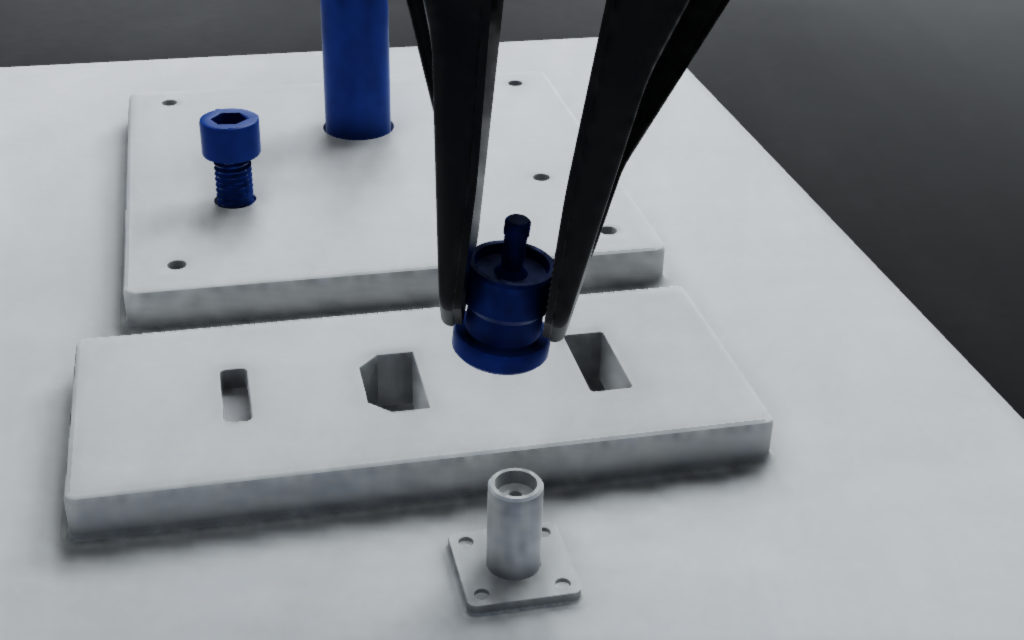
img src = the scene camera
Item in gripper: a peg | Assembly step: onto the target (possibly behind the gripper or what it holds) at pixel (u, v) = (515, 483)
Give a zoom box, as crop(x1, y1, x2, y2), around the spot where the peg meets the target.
crop(330, 140, 750, 560)
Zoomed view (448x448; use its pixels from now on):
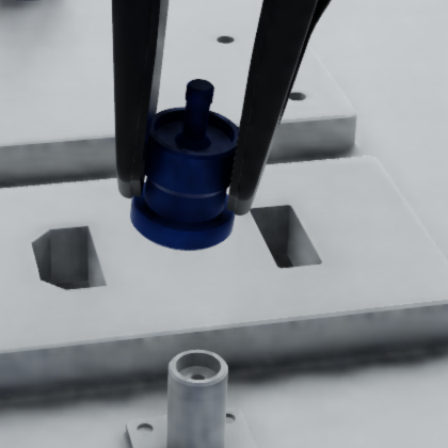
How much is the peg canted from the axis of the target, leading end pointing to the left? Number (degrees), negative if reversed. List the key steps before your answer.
Leading end at x=181, y=222
20 mm back along its center line: x=199, y=95
If it were straight, that would be at x=184, y=90
The difference has a component of 15.2 px to the right
At about 7.69 px/mm, that's 15.2 / 7.69 = 2.0 mm
Its top leans asin(2.0 / 20) = 6° that way, so its leading end points to the left
Final answer: 6
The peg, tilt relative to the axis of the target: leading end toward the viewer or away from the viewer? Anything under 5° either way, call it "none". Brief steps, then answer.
If it were straight, the peg would be seen about 59° from end-on
It's seen about 56° from end-on
Its top leans 59 - 56 = 3° toward the viewer, so its leading end points away from the viewer
Final answer: none
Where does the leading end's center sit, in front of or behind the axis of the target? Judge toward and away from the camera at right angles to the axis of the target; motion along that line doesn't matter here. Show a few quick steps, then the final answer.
Leading end at x=181, y=222, target at x=198, y=366
Gap along the axis ≈ 18.3 mm
Pushed straight on, it lands at x=178, y=331
Its miss has a component of 33.9 px away from the viewer
Scale that way ≈ 4.19 px/mm
Offset = 33.9 / 4.19 = 8.1 mm
Final answer: Behind
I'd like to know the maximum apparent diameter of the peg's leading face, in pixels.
103
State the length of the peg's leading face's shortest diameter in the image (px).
58
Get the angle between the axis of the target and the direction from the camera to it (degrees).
53
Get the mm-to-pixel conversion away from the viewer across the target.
4.3
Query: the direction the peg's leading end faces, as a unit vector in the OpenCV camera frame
[-0.12, 0.83, 0.54]
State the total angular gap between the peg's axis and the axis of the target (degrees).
6
